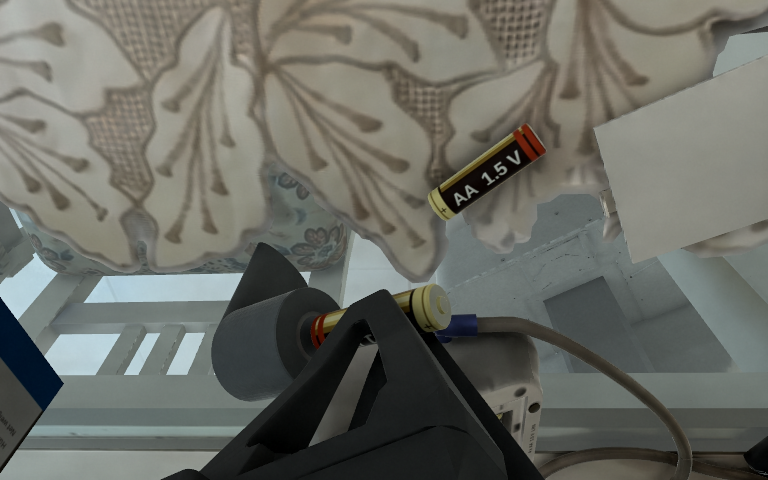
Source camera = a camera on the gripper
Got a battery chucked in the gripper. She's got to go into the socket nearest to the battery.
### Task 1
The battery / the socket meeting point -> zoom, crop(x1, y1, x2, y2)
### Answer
crop(230, 230, 450, 450)
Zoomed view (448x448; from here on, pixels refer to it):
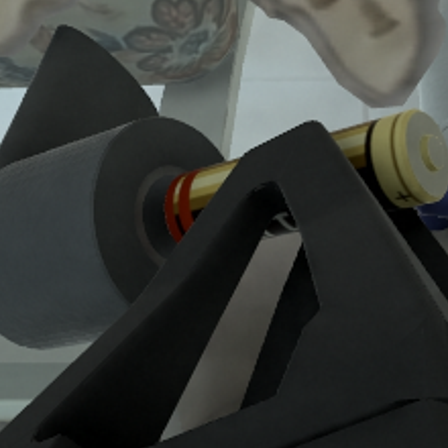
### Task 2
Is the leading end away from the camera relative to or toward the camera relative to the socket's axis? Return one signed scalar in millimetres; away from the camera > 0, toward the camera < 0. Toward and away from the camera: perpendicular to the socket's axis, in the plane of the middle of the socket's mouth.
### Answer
2.1
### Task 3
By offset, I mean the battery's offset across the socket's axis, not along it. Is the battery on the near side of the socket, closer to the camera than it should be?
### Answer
No
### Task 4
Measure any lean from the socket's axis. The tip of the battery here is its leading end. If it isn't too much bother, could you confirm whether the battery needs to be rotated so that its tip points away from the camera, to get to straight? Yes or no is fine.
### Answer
Yes
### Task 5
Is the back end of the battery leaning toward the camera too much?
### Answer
No
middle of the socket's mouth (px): [175, 218]
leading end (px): [189, 213]
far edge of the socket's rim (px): [205, 211]
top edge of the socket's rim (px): [166, 175]
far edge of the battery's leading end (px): [215, 207]
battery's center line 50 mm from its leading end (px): [436, 152]
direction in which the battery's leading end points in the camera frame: [-0.80, 0.29, 0.52]
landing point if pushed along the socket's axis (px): [183, 215]
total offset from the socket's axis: 2.1 mm
